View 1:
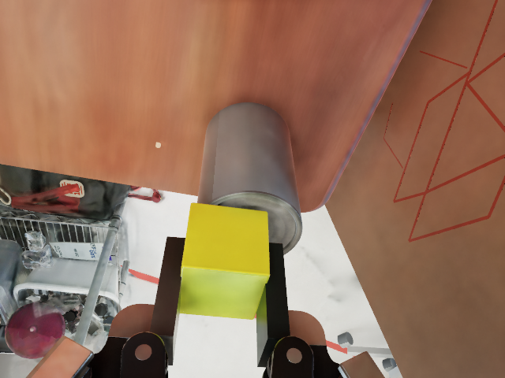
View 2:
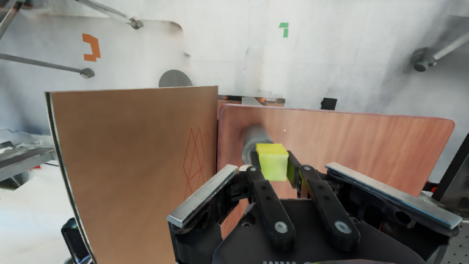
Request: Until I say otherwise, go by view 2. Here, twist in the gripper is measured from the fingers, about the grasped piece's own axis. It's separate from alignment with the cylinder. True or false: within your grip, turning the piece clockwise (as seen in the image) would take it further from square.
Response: True
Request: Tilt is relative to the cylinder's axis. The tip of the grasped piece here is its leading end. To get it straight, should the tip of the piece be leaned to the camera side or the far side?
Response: Lean it 2° to the camera side.
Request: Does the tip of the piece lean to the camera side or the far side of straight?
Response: It leans to the far side, by 2°.
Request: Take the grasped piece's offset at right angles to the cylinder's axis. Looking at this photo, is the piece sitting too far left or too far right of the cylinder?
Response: It's sitting too far right.
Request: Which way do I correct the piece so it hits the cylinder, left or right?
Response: left
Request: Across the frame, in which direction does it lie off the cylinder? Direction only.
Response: right
